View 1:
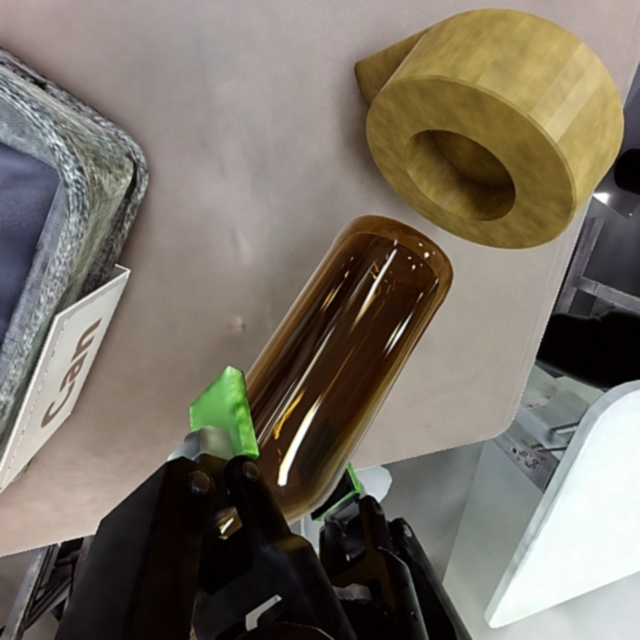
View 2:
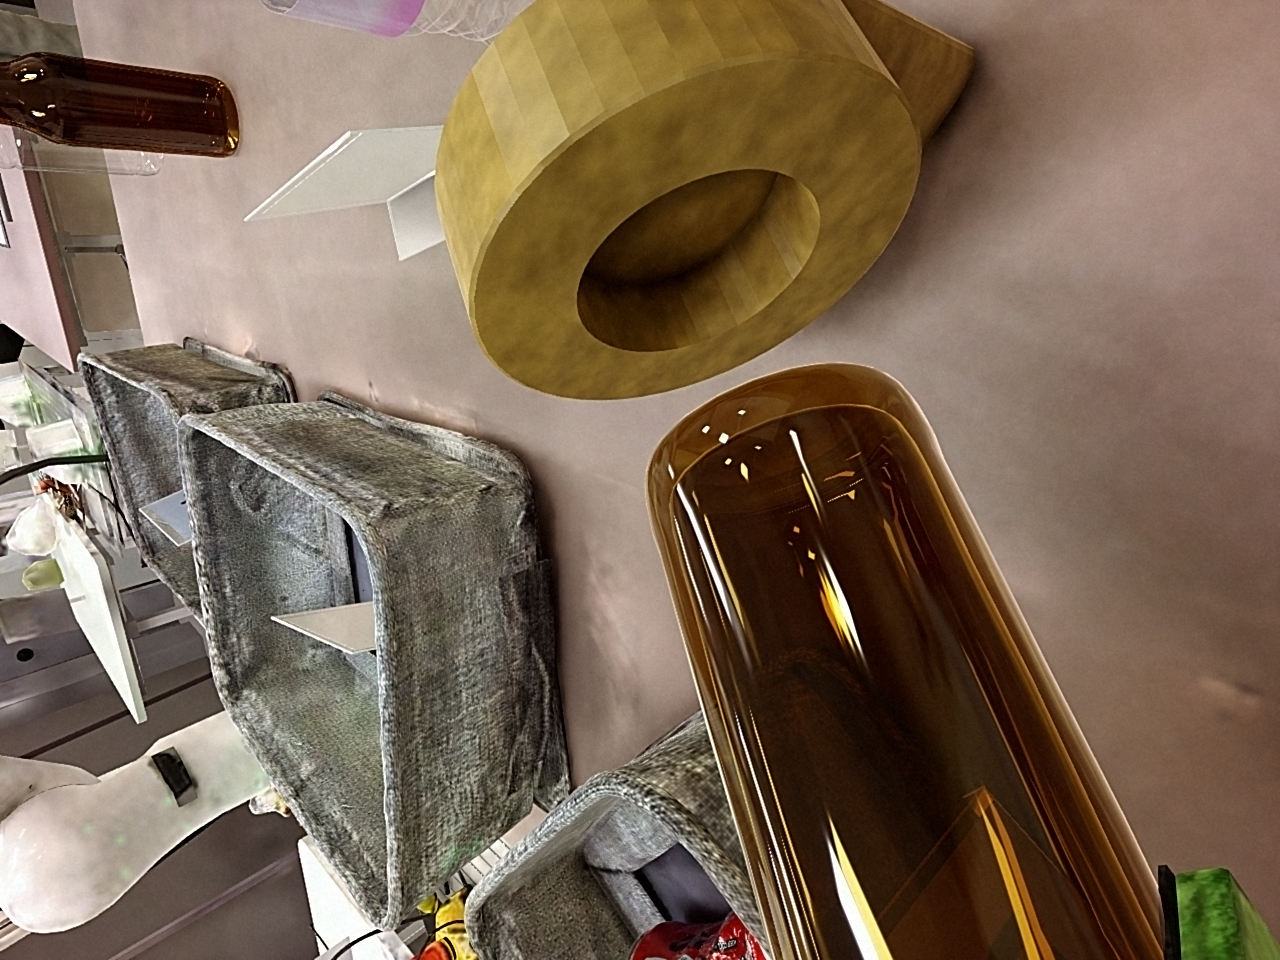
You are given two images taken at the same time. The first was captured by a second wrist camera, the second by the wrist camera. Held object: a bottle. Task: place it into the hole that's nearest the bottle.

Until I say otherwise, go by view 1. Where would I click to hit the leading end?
[402, 248]
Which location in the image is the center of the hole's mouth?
[455, 179]
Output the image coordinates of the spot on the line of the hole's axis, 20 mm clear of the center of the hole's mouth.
[428, 214]
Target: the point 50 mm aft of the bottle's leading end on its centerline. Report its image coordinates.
[342, 344]
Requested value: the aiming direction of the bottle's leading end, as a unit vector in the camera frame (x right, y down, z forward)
[0.54, -0.83, 0.13]
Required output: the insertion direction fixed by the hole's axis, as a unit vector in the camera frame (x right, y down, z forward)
[0.60, -0.80, 0.04]
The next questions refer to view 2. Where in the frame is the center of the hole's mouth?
[699, 274]
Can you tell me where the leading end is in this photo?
[768, 435]
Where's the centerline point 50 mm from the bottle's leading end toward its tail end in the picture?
[865, 693]
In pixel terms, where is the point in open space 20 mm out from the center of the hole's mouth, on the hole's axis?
[734, 350]
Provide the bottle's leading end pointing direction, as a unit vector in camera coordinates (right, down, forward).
[-0.24, -0.87, 0.43]
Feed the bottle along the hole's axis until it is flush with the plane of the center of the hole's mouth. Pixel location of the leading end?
[696, 276]
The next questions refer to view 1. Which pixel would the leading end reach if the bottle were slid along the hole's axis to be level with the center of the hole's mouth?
[454, 178]
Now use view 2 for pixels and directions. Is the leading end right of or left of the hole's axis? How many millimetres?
left, 0.8 mm
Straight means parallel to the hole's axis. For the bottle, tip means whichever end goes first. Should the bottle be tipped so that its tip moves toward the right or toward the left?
Its tip should move toward the left.
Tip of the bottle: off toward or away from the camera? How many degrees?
Away, 6°
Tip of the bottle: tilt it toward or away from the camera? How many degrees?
Toward, 6°
